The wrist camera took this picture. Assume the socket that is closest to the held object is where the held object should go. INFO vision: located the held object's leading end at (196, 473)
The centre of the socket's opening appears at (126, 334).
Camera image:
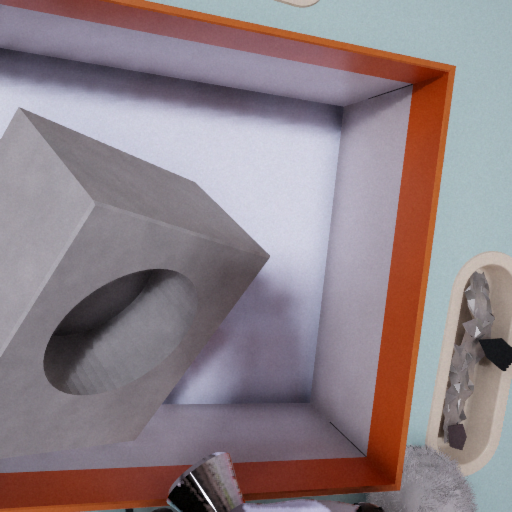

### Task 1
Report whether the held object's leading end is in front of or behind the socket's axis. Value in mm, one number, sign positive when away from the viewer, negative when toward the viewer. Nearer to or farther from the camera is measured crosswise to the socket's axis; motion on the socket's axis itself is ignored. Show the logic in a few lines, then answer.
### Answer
Leading end at (196, 473), socket at (126, 334)
Gap along the axis ≈ 35.4 mm
Pushed straight in, it lands at (105, 334)
Its miss has a component of 12.0 px toward the viewer
Scale that way ≈ 2.76 px/mm
Offset = 12.0 / 2.76 = 4.3 mm
So: -4.3
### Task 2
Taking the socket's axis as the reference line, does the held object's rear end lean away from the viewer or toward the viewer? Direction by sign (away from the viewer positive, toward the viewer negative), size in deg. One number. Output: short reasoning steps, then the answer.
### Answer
If it were straight, the held object would be seen about 70° from end-on
It's seen about 75° from end-on
Its rear end leans 75 - 70 = 5° away from the viewer, so its leading end points toward the viewer
So: 5
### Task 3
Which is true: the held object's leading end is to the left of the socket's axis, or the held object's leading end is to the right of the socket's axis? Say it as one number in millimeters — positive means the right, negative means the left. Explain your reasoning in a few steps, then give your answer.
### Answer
Leading end at (196, 473), socket at (126, 334)
Gap along the axis ≈ 35.4 mm
Pushed straight in, it lands at (105, 334)
Its miss has a component of 17.9 px to the left
Scale that way ≈ 4.93 px/mm
Offset = 17.9 / 4.93 = 3.6 mm
So: -3.6
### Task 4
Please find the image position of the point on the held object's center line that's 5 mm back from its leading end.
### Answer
(212, 498)
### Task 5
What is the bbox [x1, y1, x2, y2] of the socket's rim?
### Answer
[43, 268, 197, 395]
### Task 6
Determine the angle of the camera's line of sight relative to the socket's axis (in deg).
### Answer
55°
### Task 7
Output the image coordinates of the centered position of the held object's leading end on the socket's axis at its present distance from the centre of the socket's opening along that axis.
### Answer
(218, 467)
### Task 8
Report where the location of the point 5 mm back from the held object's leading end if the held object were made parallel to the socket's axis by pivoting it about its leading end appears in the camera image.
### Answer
(212, 497)
